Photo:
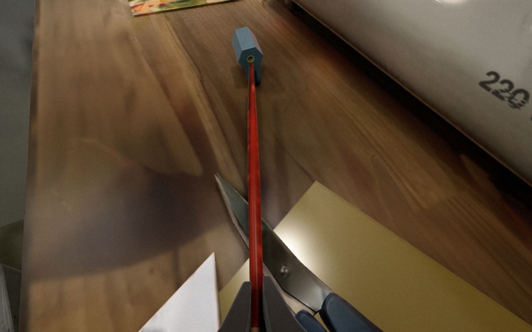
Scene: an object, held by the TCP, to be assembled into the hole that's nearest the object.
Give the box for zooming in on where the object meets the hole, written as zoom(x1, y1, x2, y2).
zoom(220, 30, 320, 130)
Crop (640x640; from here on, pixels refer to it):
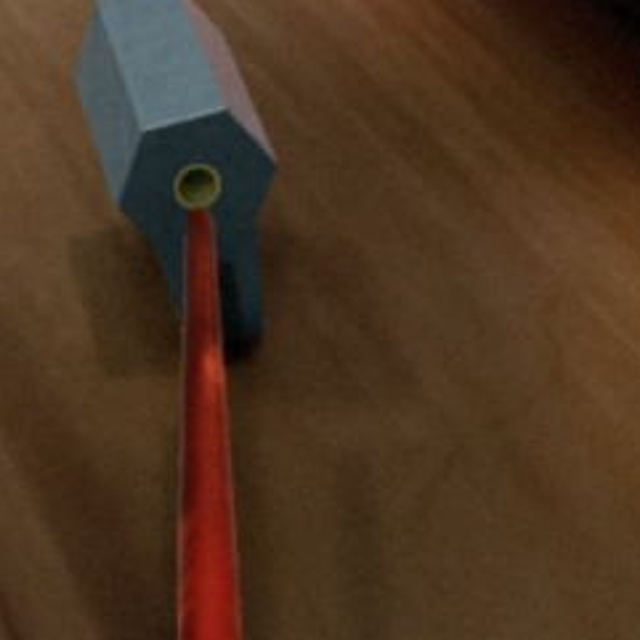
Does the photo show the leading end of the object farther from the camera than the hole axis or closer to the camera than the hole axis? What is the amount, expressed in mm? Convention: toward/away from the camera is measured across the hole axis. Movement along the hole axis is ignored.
Closer, 3.1 mm
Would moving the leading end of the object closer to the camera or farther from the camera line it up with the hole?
Farther
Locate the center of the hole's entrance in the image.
(197, 186)
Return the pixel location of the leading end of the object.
(199, 216)
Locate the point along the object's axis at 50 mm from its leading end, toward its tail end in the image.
(201, 492)
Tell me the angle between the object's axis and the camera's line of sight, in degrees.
33 deg
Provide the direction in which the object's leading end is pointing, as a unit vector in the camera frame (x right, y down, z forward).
[-0.04, -0.82, 0.58]
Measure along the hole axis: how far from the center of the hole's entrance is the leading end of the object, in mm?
10.4 mm
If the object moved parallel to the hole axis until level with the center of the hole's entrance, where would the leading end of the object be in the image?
(182, 169)
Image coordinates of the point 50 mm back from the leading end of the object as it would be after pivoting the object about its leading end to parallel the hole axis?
(297, 482)
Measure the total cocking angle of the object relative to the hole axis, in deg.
12 deg
